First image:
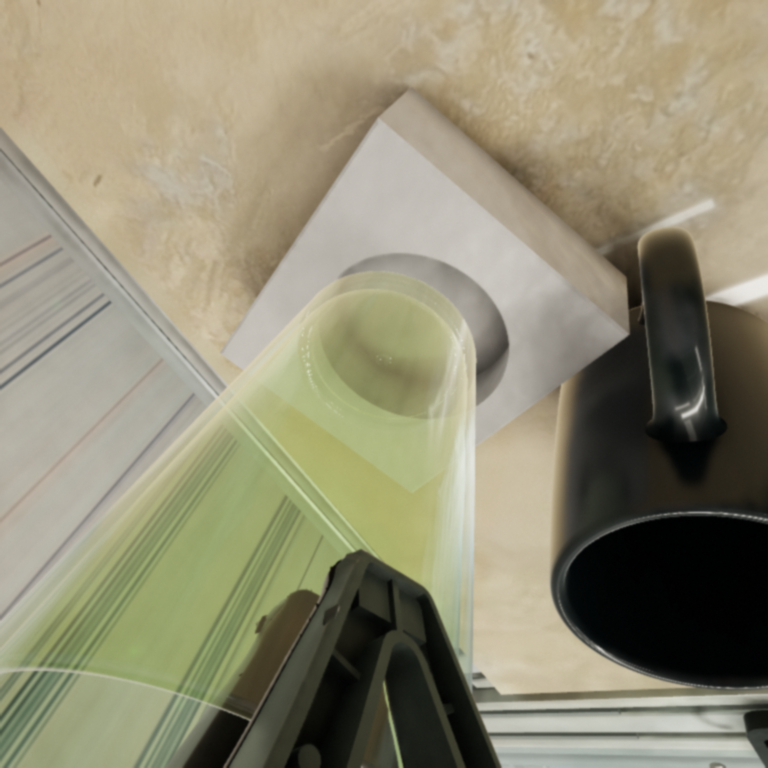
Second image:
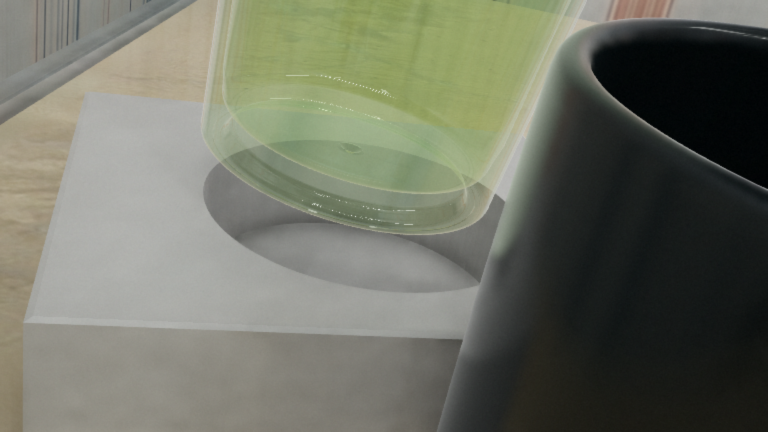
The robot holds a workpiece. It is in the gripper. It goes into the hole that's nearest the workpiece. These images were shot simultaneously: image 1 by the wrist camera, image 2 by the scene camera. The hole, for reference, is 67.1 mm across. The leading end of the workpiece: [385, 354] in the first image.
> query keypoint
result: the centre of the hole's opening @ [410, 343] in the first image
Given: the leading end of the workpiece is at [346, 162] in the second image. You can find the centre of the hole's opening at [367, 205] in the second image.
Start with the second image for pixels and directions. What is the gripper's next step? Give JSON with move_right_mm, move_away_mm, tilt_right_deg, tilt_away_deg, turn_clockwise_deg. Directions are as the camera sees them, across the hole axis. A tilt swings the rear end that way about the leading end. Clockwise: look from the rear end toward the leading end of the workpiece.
{"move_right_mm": 5.8, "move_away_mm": -3.6, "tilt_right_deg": -6, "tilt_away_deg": -1, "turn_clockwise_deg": 0}
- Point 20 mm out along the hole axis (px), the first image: [394, 377]
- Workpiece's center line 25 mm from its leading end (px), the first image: [368, 395]
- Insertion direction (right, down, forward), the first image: [0.28, -0.59, 0.76]
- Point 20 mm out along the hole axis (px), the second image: [384, 115]
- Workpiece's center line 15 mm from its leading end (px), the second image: [366, 95]
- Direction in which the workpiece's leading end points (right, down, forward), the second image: [-0.28, 0.87, 0.41]
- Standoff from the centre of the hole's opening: 0.72 cm
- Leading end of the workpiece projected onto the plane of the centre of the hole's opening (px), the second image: [341, 193]
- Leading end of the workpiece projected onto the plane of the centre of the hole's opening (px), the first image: [391, 343]
